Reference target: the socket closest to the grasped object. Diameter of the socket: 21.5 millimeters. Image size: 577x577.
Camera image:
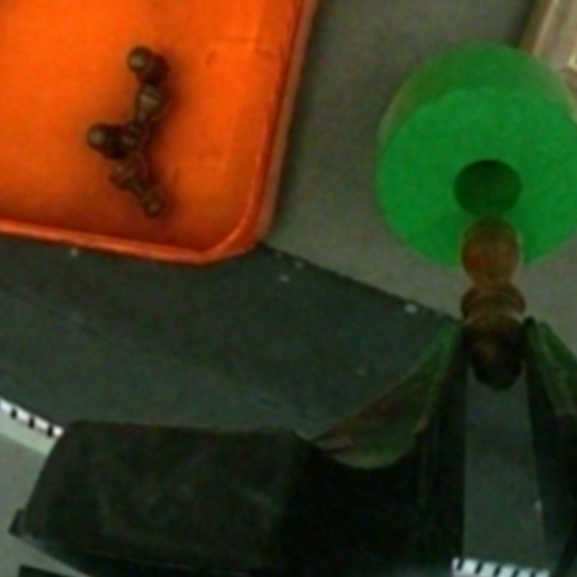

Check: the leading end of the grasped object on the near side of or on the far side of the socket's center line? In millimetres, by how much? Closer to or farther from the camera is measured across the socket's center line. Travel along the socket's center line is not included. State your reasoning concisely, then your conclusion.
Leading end at (490, 241), socket at (487, 188)
Gap along the axis ≈ 15.2 mm
Pushed straight in, it lands at (488, 211)
Its miss has a component of 22.6 px to the far side
Scale that way ≈ 2.6 px/mm
Offset = 22.6 / 2.6 = 8.7 mm
Answer: Far side, 8.7 mm
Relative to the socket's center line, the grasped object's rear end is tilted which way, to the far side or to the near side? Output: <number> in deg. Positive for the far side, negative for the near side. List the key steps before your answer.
If it were straight, the grasped object would be seen about 39° from end-on
It's seen about 35° from end-on
Its rear end leans 39 - 35 = 4° to the near side, so its leading end points to the far side
Answer: -4
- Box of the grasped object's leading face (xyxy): [459, 215, 520, 265]
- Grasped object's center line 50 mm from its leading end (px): (495, 363)
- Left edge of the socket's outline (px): (452, 191)
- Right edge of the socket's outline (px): (522, 186)
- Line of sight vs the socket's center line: 34°
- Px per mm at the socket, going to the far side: 2.7
